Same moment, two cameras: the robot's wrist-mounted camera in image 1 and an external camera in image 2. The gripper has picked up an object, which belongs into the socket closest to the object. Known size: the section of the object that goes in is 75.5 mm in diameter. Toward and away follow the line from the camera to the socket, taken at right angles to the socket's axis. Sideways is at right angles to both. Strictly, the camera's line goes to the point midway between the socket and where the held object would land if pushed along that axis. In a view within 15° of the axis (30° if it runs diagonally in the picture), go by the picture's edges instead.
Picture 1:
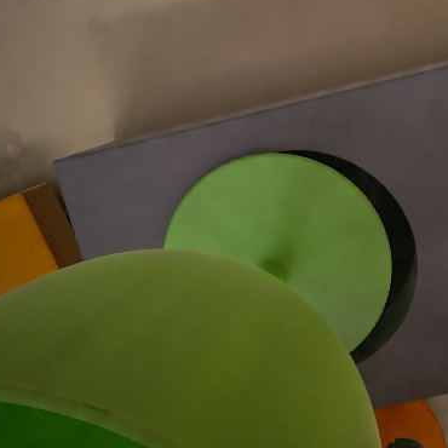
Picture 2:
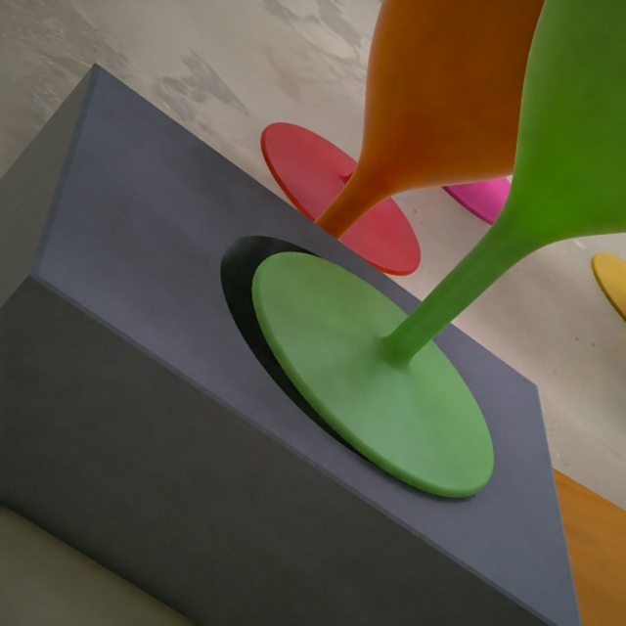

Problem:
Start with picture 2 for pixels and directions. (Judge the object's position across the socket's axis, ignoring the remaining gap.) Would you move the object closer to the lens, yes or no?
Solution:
Yes

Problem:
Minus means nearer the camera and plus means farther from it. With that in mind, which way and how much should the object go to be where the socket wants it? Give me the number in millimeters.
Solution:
-1 mm

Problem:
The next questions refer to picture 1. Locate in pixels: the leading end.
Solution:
(277, 265)

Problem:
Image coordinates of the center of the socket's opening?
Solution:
(300, 266)

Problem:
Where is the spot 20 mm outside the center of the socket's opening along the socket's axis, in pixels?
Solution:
(291, 286)

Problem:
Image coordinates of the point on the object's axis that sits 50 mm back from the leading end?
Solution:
(243, 324)

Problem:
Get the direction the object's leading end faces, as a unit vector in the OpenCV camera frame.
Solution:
[0.04, -0.15, 0.99]

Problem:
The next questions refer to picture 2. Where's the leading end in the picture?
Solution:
(373, 373)

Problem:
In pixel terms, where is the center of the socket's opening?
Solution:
(348, 354)

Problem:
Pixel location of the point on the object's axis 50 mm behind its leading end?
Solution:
(515, 233)

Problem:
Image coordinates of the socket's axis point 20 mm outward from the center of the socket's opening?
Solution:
(402, 299)

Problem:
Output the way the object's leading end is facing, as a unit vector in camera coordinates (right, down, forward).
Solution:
[-0.64, 0.65, 0.41]

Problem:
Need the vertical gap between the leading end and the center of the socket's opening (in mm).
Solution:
1 mm

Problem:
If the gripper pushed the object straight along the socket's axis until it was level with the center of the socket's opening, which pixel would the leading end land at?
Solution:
(371, 375)

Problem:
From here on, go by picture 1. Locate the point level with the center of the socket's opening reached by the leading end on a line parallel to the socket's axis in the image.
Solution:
(277, 265)
